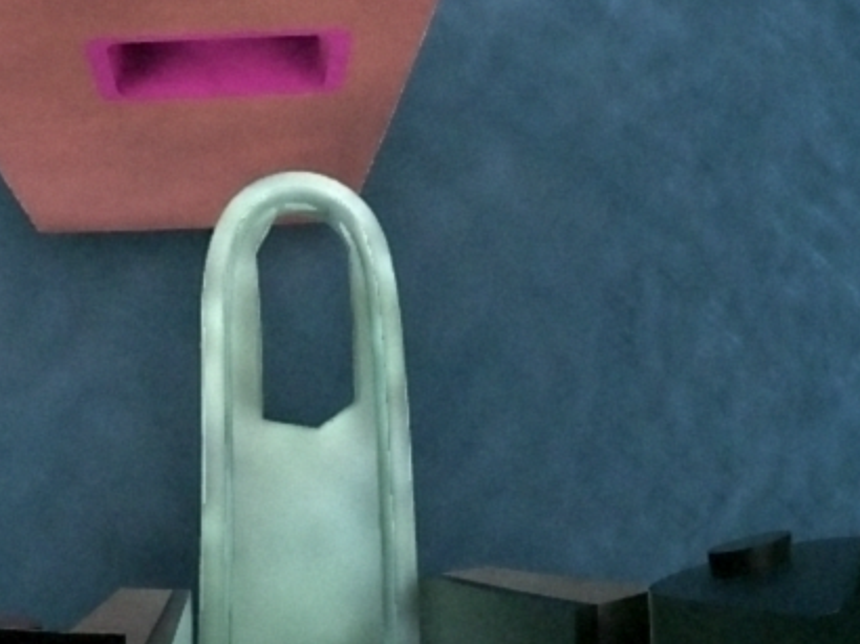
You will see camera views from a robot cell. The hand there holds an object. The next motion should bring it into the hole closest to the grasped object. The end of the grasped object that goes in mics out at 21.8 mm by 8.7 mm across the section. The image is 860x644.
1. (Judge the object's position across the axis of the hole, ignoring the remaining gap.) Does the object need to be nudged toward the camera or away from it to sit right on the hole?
Toward it
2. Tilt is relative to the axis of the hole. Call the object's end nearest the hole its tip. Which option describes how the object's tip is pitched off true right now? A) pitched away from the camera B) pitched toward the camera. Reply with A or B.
A
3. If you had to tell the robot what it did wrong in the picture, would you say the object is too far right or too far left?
I'd say it's too far right.
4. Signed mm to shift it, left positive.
7.2 mm
